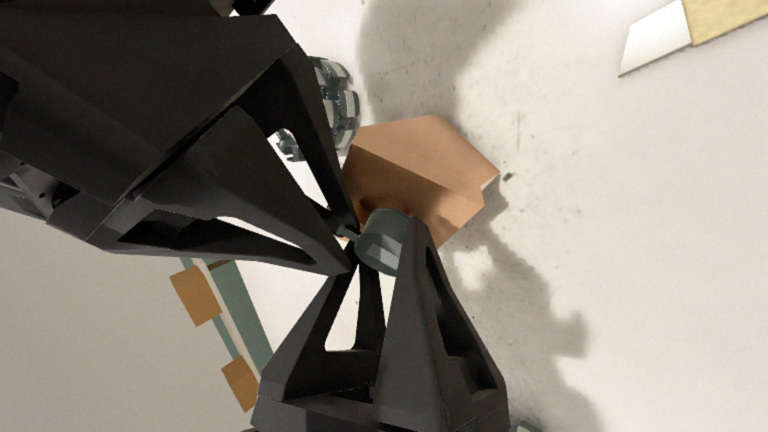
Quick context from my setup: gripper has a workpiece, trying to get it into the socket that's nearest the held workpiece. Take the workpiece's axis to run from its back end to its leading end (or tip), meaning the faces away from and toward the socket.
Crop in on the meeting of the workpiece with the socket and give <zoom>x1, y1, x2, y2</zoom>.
<zoom>300, 160, 450, 310</zoom>
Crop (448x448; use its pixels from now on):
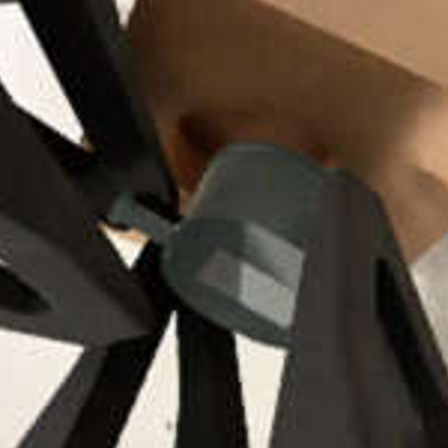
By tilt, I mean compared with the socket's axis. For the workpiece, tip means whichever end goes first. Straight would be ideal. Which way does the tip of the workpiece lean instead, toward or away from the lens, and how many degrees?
Away from the lens, 2.3°
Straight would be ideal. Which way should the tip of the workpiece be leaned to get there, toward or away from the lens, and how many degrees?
Toward the lens, 2.3°
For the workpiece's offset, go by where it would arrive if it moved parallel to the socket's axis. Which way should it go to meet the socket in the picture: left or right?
Left
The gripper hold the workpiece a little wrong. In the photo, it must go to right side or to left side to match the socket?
Left side
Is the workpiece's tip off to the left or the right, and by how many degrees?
The right, 9.4°
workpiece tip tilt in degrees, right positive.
9.4
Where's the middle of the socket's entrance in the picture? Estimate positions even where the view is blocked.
(248, 166)
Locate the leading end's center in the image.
(284, 207)
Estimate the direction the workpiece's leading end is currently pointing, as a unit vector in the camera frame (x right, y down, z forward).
[0.29, -0.64, 0.71]
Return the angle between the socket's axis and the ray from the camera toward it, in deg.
45.6
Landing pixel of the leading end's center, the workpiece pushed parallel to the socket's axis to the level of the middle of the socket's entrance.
(288, 176)
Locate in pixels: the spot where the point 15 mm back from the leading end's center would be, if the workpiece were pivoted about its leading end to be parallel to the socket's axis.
(275, 271)
